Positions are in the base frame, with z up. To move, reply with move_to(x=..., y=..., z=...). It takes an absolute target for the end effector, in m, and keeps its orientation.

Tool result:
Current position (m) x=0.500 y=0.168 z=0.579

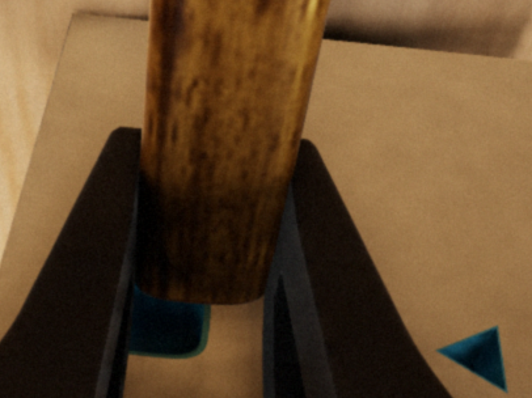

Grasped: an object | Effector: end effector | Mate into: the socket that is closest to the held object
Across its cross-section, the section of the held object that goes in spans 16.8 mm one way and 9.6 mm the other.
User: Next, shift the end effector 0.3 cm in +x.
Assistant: move_to(x=0.503, y=0.168, z=0.579)
